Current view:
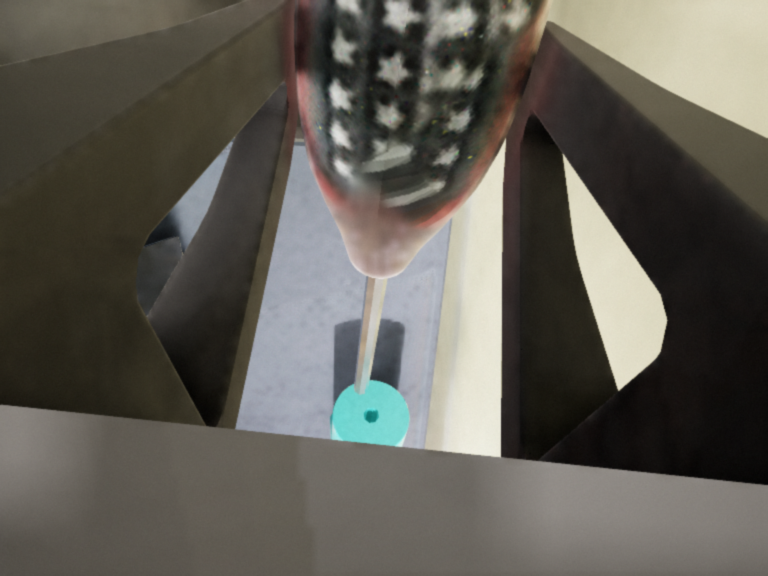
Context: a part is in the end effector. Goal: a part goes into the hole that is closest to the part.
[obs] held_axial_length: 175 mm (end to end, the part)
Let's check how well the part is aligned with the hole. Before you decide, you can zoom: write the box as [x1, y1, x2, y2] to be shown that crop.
[300, 360, 400, 460]
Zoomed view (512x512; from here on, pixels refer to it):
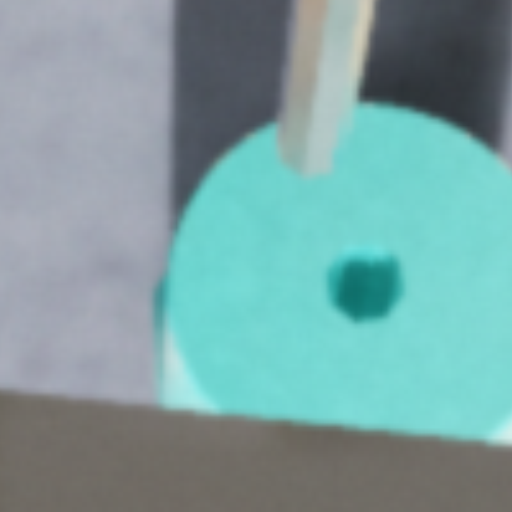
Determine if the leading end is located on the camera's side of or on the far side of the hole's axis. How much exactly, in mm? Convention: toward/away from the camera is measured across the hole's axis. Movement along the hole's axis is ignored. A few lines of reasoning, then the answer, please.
Leading end at (311, 148), hole at (365, 282)
Gap along the axis ≈ 26.8 mm
Pushed straight in, it lands at (294, 292)
Its miss has a component of 19.9 px towards the camera
Scale that way ≈ 12.04 px/mm
Offset = 19.9 / 12.04 = 1.7 mm
Final answer: 1.7 mm to the camera's side
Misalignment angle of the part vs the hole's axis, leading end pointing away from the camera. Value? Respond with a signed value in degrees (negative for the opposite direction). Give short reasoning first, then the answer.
If it were straight, the part would be seen about 25° from end-on
It's seen about 21° from end-on
Its rear end leans 25 - 21 = 4° towards the camera, so its leading end points away from the camera
Final answer: 4
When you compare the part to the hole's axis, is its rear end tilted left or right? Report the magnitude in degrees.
1° right
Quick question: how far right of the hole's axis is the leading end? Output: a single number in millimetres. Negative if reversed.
-5.4
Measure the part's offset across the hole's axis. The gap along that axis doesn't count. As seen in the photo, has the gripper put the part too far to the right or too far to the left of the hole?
It has put it too far to the left.
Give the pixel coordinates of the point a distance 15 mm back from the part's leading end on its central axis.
(323, 67)
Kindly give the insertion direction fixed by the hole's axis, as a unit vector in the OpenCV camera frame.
[-0.08, 0.57, 0.82]
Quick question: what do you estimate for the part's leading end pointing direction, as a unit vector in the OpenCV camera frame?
[-0.09, 0.51, 0.85]
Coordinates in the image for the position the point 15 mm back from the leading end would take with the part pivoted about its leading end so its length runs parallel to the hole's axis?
(322, 53)
